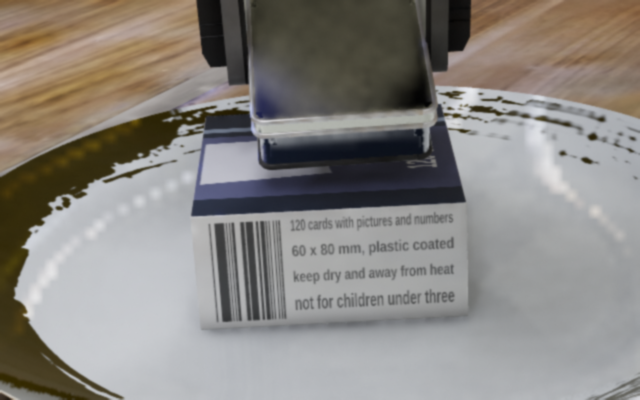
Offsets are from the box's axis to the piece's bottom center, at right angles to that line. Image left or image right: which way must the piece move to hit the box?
Image left
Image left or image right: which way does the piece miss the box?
Image right
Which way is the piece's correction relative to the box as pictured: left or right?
Left
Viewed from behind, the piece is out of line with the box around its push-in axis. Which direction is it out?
Counterclockwise
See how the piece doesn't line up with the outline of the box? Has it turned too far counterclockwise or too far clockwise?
counterclockwise
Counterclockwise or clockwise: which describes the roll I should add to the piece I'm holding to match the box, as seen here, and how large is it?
Clockwise, 2°.
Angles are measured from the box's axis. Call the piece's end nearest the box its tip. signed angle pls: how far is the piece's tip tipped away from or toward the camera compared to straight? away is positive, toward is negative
+21°
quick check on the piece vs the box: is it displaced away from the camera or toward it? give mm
away from the camera, 5 mm
